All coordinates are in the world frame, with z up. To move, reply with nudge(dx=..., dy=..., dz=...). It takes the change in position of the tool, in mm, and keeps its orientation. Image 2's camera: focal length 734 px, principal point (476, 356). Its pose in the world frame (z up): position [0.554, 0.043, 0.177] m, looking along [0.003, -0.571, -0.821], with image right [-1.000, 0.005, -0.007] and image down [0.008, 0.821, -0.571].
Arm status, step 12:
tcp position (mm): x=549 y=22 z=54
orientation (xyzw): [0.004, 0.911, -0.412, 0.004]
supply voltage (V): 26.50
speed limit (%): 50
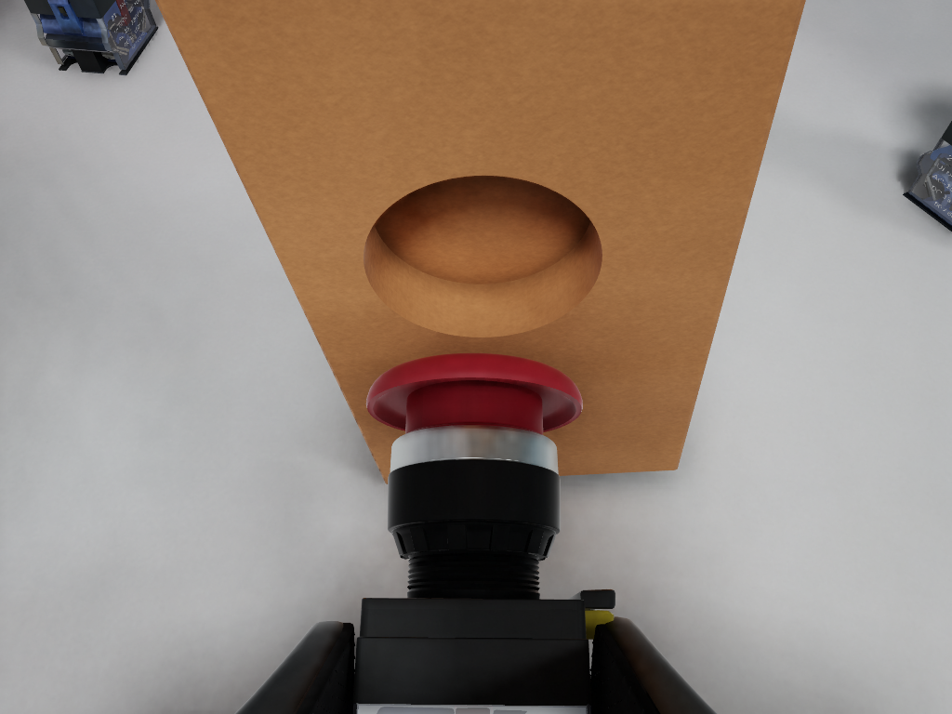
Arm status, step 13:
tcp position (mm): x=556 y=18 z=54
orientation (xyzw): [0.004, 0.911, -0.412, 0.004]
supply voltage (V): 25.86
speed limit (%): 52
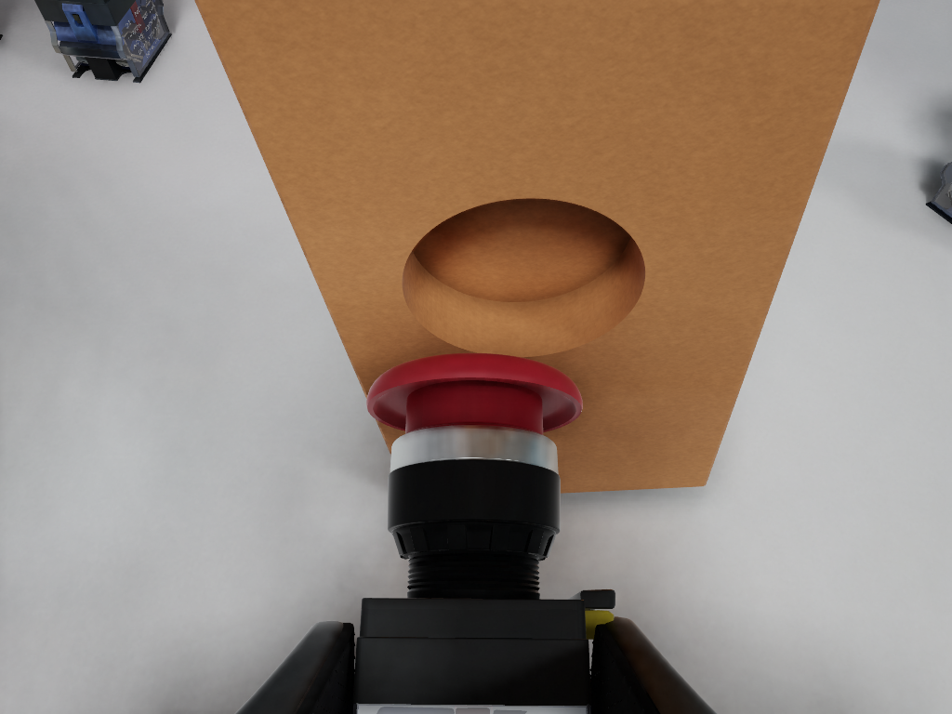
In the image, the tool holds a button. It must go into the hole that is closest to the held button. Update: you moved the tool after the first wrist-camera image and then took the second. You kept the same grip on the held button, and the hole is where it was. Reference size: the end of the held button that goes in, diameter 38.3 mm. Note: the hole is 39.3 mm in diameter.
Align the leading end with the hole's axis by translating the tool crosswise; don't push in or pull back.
nudge(dx=-8, dy=0, dz=19)
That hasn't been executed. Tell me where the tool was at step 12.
x=549 y=22 z=54
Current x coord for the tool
556
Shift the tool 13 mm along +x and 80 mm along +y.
nudge(dx=13, dy=80, dz=0)
